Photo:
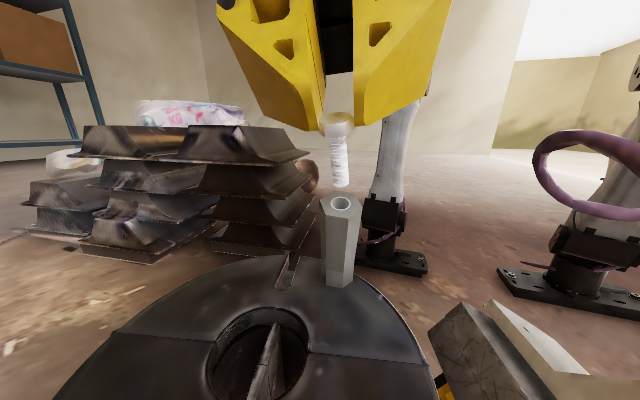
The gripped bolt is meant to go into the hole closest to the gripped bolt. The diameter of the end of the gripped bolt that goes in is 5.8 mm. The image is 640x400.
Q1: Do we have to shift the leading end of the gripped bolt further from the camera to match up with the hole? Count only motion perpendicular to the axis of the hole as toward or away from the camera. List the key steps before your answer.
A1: Leading end at [341, 183], hole at [340, 203]
Gap along the axis ≈ 8.2 mm
Pushed straight in, it lands at [340, 200]
Its miss has a component of 3.3 px further from the camera
Scale that way ≈ 1.72 px/mm
Offset = 3.3 / 1.72 = 1.9 mm
Answer: no
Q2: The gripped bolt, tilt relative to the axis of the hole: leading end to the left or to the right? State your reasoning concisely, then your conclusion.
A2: Leading end at [341, 183]
20 mm back along its center line: [336, 131]
If it were straight, that would be at [343, 131]
The difference has a component of 7.6 px to the left
At about 3.28 px/mm, that's 7.6 / 3.28 = 2.3 mm
Its tail end leans asin(2.3 / 20) = 7° that way, so its leading end points to the right
Answer: right
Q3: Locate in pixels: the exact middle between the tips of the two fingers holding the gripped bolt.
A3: [334, 111]
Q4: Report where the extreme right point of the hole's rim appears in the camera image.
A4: [349, 203]
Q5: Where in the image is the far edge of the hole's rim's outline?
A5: [340, 197]
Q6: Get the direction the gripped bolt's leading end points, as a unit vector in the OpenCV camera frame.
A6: [0.14, 0.76, 0.64]
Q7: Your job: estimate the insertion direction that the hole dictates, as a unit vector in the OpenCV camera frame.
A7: [0.03, 0.74, 0.67]
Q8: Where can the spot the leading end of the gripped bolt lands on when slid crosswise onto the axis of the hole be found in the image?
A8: [341, 186]
